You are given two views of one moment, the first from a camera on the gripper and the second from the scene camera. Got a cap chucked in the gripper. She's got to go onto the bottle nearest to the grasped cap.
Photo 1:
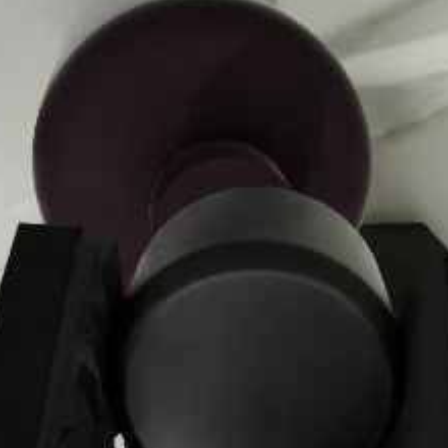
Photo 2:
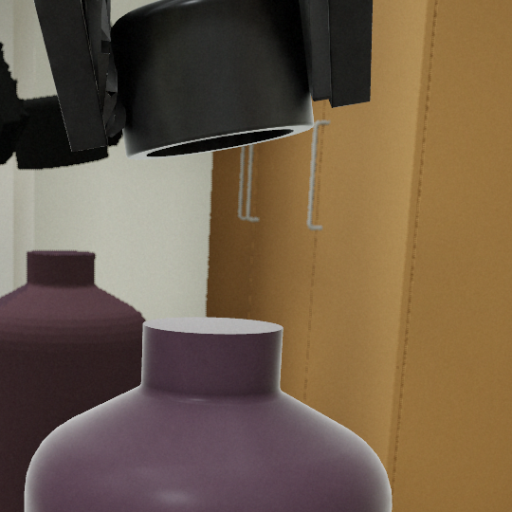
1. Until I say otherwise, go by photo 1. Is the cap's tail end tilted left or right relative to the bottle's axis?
left

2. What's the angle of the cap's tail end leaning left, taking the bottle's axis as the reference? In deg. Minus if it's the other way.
9

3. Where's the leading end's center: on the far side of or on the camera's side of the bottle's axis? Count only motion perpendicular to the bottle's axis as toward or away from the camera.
camera's side

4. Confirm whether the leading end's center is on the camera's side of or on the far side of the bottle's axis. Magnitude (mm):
camera's side, 2 mm

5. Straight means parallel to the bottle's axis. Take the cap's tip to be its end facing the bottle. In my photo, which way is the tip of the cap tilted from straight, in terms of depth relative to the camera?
Away from the camera

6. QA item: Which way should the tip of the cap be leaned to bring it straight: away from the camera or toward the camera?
The tip should be leaned 6° toward the camera.
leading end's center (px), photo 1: (259, 308)
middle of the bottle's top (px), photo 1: (228, 231)
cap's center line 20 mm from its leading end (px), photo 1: (257, 380)
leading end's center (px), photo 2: (219, 143)
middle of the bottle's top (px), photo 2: (212, 325)
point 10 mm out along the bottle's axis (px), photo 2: (215, 270)
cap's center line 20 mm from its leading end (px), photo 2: (204, 28)
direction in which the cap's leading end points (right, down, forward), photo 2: [0.15, 0.97, 0.18]
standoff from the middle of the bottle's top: 33 mm
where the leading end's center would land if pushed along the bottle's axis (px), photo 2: (211, 324)
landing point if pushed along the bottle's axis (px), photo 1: (228, 223)

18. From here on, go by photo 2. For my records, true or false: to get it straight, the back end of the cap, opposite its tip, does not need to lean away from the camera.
True

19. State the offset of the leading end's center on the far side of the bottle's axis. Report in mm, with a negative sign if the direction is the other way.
2
